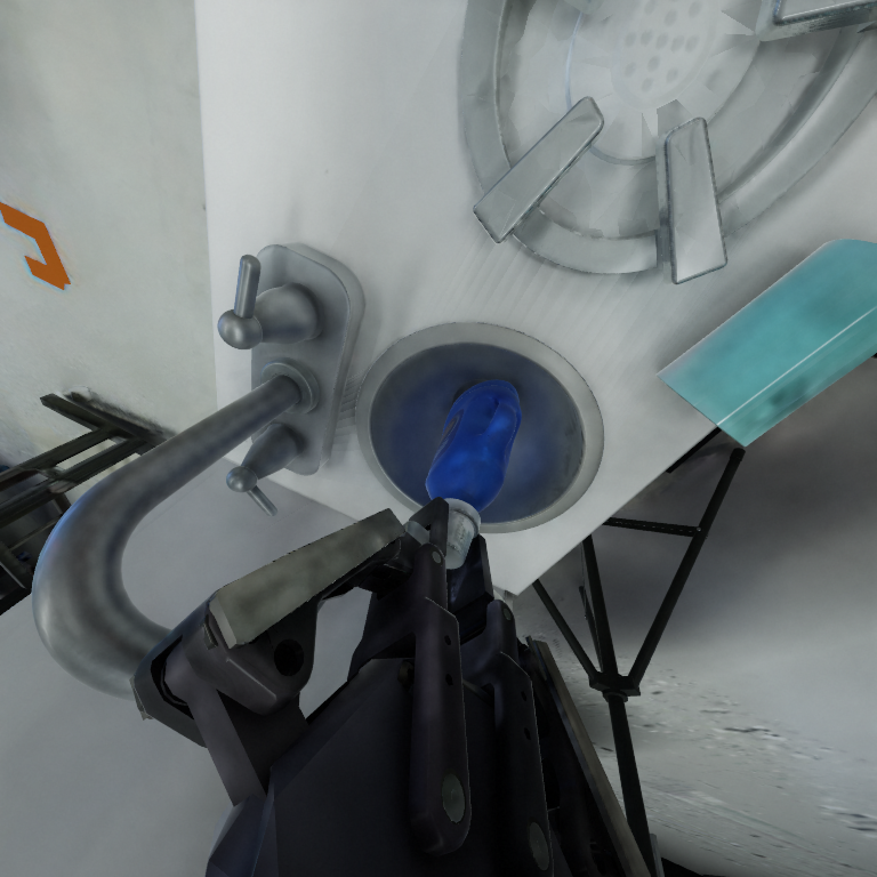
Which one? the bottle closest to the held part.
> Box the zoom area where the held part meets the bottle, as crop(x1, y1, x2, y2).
crop(380, 440, 500, 560)
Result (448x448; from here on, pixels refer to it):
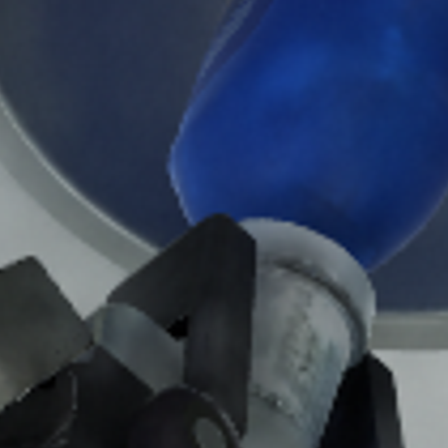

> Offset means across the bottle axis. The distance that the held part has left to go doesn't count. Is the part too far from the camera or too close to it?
Too close to the camera, by 2.9 mm.

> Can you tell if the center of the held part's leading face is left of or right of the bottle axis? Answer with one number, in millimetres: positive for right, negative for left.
-0.6

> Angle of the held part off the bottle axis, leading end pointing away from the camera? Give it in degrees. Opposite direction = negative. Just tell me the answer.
-1.9
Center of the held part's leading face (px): (283, 285)
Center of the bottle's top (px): (300, 237)
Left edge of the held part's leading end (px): (194, 257)
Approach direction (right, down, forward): [0.24, -0.54, 0.81]
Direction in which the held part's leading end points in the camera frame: [0.28, -0.55, 0.79]
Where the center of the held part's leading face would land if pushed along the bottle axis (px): (299, 223)
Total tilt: 2.9 degrees
